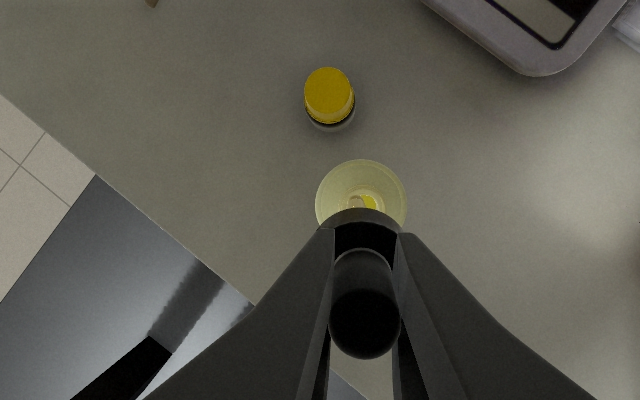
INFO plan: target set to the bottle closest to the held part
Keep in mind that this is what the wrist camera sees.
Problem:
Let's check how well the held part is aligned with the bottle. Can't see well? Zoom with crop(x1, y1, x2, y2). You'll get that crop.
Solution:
crop(310, 130, 410, 230)
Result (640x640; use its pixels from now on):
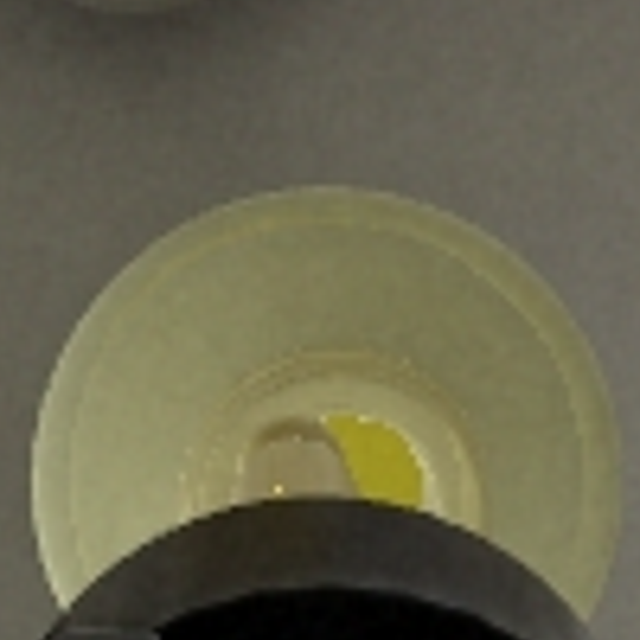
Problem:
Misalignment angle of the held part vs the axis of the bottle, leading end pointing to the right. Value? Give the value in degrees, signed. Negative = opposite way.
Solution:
0
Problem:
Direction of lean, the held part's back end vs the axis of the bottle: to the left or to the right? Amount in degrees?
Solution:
0 degrees
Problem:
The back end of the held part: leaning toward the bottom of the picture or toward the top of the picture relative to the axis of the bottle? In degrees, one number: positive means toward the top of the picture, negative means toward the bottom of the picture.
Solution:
-9
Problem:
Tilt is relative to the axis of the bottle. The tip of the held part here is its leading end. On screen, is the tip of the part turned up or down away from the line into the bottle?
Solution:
up
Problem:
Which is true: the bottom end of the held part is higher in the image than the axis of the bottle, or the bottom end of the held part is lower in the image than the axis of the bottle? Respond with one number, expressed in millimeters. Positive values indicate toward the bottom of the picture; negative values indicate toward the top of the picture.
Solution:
-3.8
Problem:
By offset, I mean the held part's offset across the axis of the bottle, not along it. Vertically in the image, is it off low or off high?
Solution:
High
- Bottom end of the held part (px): [292, 457]
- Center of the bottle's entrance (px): [342, 513]
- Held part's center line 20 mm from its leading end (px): [297, 540]
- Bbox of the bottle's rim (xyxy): [247, 418, 438, 608]
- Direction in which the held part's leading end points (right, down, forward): [0.06, -0.20, 0.98]
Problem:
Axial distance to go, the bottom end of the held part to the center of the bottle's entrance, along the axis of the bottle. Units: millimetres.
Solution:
Can't tell exactly when looking along the axis: about 2 to 20 mm. A side view would help.
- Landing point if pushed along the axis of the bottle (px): [288, 449]
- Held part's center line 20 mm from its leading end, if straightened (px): [300, 479]
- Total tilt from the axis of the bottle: 9 degrees
